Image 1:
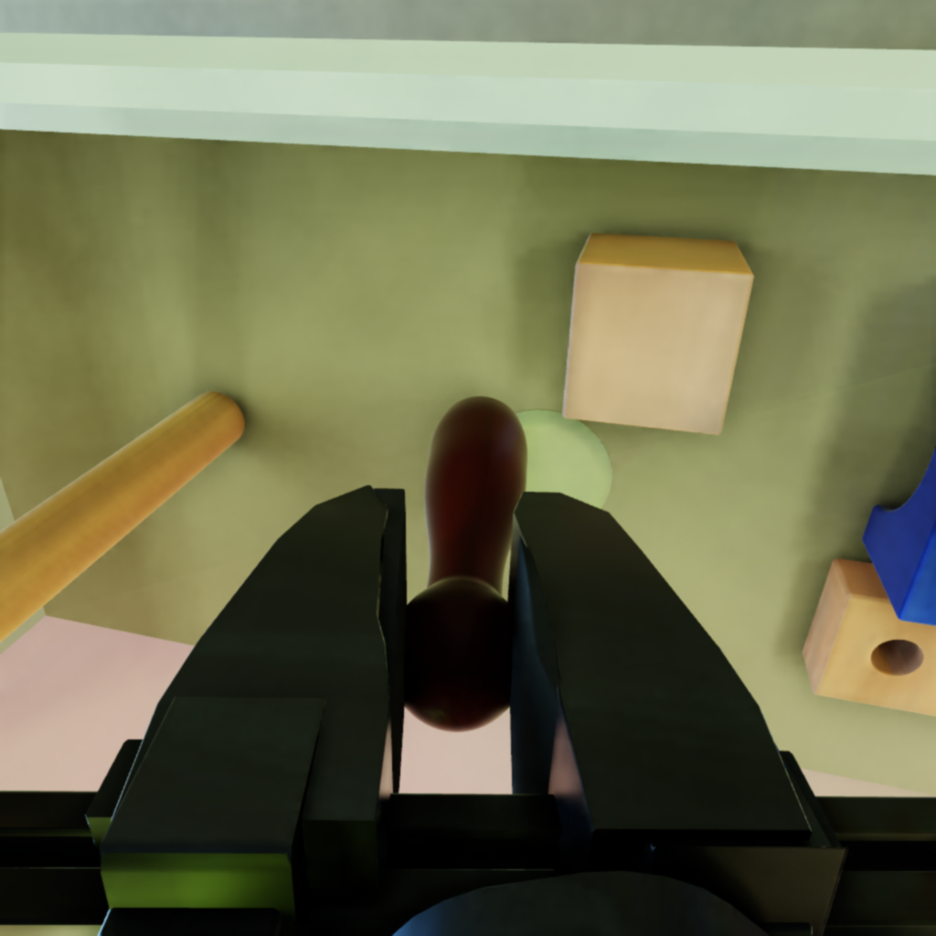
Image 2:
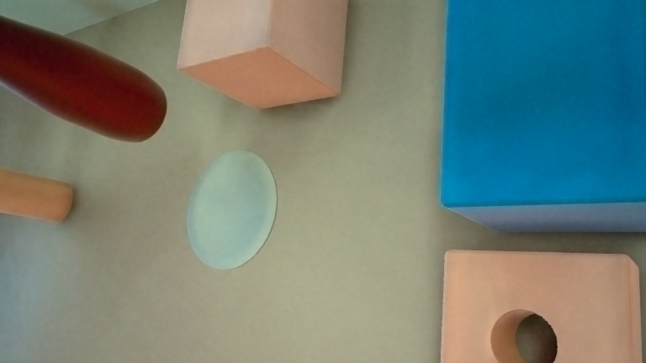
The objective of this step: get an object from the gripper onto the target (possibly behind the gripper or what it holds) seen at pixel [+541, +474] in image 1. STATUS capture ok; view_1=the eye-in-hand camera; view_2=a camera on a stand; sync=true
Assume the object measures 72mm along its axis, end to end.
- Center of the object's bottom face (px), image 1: [480, 433]
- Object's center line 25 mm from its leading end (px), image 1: [473, 498]
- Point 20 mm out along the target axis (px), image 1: [529, 516]
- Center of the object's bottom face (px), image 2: [142, 112]
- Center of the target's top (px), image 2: [228, 208]
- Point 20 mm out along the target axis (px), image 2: [172, 194]
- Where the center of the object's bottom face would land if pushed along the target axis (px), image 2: [211, 139]
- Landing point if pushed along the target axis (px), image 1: [503, 388]
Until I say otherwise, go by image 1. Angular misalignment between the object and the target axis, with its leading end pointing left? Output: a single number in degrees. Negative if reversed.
10
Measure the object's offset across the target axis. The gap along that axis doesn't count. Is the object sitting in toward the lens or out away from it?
in
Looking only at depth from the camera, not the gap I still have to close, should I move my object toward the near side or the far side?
Toward the far side.
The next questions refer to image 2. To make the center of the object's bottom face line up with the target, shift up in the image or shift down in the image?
Down
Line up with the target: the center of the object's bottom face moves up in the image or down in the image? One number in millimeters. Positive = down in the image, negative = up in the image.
17
